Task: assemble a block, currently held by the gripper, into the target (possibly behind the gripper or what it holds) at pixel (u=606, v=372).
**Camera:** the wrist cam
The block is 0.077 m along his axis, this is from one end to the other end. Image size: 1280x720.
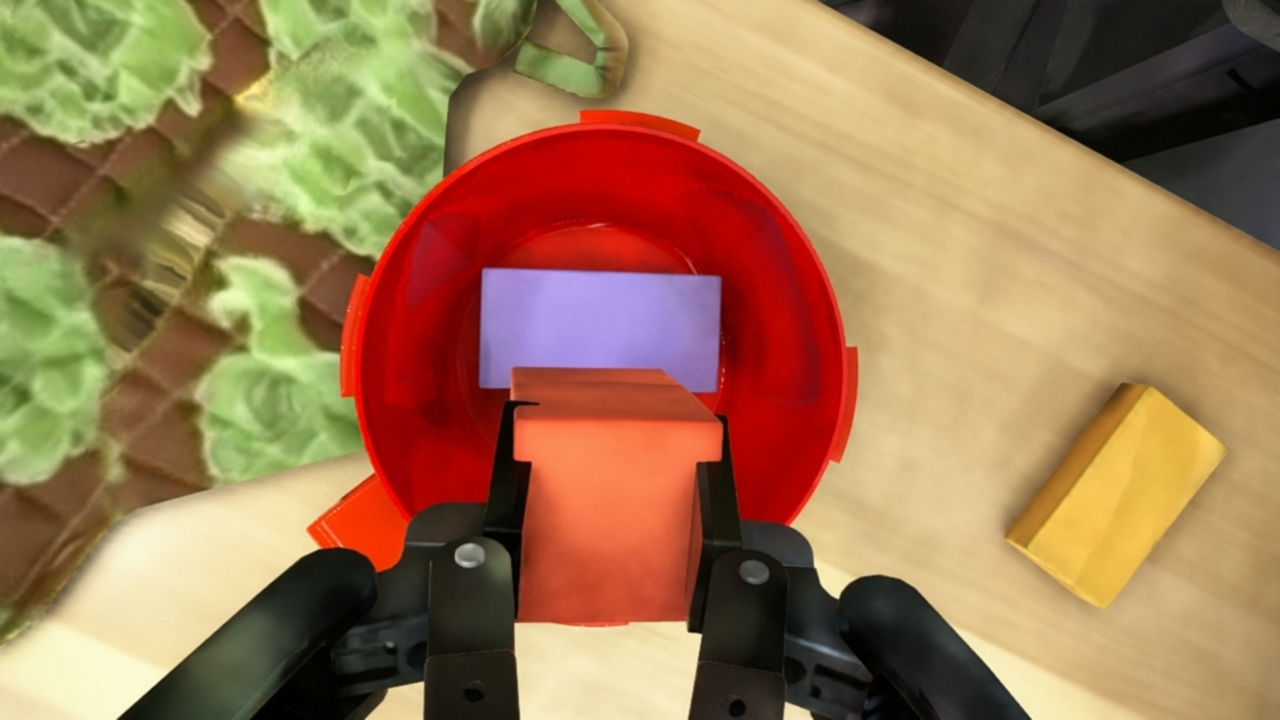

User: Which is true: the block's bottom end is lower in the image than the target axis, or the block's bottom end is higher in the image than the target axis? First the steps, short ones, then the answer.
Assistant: Leading end at (585,441), target at (606,372)
Gap along the axis ≈ 36.1 mm
Pushed straight in, it lands at (579,426)
Its miss has a component of 53.6 px down in the image
Scale that way ≈ 3.61 px/mm
Offset = 53.6 / 3.61 = 14.8 mm
So: Lower
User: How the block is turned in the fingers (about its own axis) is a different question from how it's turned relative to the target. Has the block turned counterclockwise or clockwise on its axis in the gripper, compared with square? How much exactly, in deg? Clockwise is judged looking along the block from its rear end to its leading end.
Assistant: Counterclockwise, 2 degrees
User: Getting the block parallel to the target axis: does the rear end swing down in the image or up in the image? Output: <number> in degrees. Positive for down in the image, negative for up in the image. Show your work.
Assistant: Leading end at (585,441)
50 mm back along its center line: (601,488)
If it were straight, that would be at (597,470)
The difference has a component of 17.9 px down in the image
At about 5.04 px/mm, that's 17.9 / 5.04 = 3.6 mm
Its rear end leans asin(3.6 / 50) = 4° that way, so its leading end points up in the image
So: -4
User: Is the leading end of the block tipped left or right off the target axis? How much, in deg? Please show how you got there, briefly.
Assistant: Leading end at (585,441)
50 mm back along its center line: (601,488)
If it were straight, that would be at (597,470)
The difference has a component of 4.6 px right
At about 5.06 px/mm, that's 4.6 / 5.06 = 0.9 mm
Its rear end leans asin(0.9 / 50) = 1° that way, so its leading end points left
So: Left, 1 degree
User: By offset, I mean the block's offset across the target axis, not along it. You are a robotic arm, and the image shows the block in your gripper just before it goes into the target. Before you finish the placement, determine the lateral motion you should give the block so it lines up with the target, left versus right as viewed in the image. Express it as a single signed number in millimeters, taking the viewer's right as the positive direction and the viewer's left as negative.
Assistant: +7.4 mm
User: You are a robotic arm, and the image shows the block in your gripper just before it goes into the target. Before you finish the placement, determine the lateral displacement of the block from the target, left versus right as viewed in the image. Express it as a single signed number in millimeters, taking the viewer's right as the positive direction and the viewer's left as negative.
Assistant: -7.4 mm
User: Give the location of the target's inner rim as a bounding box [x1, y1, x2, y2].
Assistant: [361, 130, 841, 608]
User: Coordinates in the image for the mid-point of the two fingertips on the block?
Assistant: (614,445)
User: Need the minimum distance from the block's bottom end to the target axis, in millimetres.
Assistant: 16.6 mm
